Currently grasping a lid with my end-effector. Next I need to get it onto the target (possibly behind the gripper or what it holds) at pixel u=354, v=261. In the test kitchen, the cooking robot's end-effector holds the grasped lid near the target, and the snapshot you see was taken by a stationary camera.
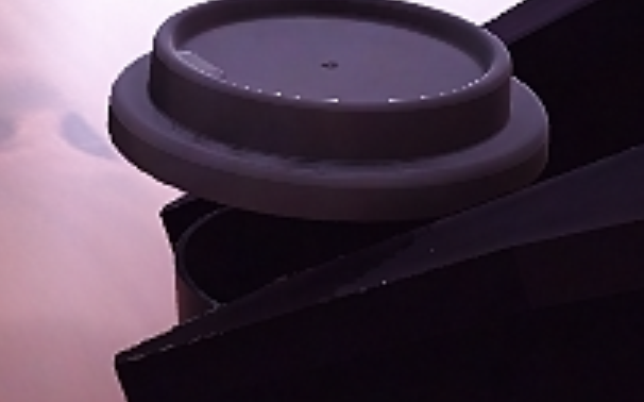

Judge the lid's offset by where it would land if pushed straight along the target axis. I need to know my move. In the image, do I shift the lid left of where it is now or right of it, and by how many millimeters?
Right of it, 3.1 mm

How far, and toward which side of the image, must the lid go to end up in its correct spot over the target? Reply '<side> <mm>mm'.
right 3.1mm
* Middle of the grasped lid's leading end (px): (325, 133)
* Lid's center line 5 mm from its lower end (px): (328, 77)
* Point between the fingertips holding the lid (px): (154, 349)
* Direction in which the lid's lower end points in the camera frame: [-0.03, 0.95, 0.32]

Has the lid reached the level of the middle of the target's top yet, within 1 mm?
No
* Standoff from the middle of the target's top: 11.6 mm
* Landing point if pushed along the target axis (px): (318, 259)
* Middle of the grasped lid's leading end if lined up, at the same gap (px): (362, 134)
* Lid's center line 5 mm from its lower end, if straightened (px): (328, 77)
